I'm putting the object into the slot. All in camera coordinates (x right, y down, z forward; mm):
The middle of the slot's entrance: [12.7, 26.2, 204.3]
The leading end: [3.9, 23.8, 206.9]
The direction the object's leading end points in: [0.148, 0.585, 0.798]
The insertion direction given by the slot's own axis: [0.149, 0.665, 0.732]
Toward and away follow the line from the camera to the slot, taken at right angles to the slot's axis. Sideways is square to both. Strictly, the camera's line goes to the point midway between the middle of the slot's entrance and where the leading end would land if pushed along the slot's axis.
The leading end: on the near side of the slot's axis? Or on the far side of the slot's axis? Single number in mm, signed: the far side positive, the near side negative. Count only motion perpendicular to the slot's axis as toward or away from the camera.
4.7
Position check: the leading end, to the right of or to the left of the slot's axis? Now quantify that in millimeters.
left, 8.1 mm
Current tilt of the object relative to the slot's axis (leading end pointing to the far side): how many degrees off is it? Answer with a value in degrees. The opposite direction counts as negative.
6
